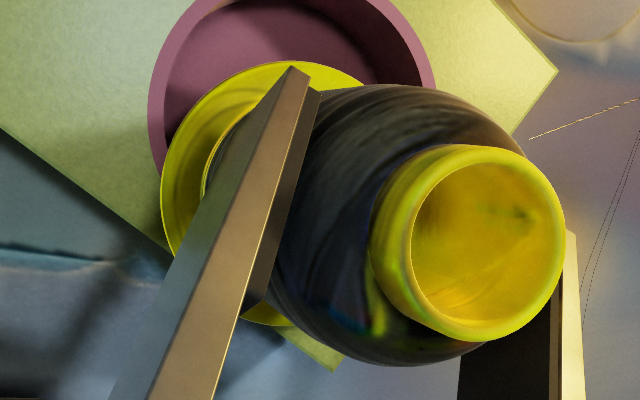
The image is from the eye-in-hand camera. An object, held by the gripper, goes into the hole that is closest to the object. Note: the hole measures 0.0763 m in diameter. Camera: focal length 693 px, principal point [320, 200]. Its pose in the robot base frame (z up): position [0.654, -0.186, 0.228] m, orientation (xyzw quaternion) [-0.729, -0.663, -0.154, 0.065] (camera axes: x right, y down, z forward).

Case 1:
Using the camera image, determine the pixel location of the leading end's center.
[295, 195]
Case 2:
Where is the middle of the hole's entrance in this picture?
[302, 118]
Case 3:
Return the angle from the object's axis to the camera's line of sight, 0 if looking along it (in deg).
17
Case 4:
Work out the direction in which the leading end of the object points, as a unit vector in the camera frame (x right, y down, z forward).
[-0.32, -0.08, 0.95]
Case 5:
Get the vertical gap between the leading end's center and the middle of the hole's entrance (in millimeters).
1.3
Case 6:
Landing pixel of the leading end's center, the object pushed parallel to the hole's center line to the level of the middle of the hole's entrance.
[293, 194]
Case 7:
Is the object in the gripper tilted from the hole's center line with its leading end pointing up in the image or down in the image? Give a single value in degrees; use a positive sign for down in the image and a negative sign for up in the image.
2
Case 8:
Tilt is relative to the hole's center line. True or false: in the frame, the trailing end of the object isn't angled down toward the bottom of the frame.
True
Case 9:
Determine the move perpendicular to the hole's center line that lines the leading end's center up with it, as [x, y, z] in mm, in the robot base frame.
[-21.1, 4.3, 0.0]
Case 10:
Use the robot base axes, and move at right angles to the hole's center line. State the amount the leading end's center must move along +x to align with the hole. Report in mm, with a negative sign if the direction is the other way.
-21.1
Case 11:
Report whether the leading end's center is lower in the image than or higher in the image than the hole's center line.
Lower
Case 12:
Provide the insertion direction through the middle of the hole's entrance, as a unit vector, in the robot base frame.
[0.00, 0.00, -1.00]
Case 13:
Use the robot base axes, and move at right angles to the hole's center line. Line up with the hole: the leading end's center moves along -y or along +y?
+y
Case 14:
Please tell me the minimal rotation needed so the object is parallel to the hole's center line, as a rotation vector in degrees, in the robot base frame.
[0, 2, 0]
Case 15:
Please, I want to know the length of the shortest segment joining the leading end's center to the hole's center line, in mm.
21.5
